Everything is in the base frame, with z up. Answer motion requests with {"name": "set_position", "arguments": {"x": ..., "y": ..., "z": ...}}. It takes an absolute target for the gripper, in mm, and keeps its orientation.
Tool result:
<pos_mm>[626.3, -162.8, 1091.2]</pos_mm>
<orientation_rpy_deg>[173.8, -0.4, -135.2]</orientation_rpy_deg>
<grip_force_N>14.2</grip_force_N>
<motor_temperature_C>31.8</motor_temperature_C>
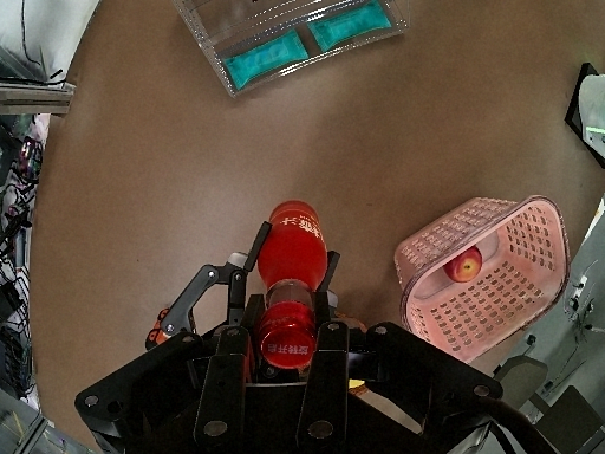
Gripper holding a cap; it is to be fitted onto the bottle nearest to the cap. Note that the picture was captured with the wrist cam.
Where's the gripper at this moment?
[626.3, -162.8, 1091.2]
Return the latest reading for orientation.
[173.8, -0.4, -135.2]
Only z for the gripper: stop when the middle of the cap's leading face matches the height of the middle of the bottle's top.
{"name": "set_position", "arguments": {"x": 626.3, "y": -162.8, "z": 1084.0}}
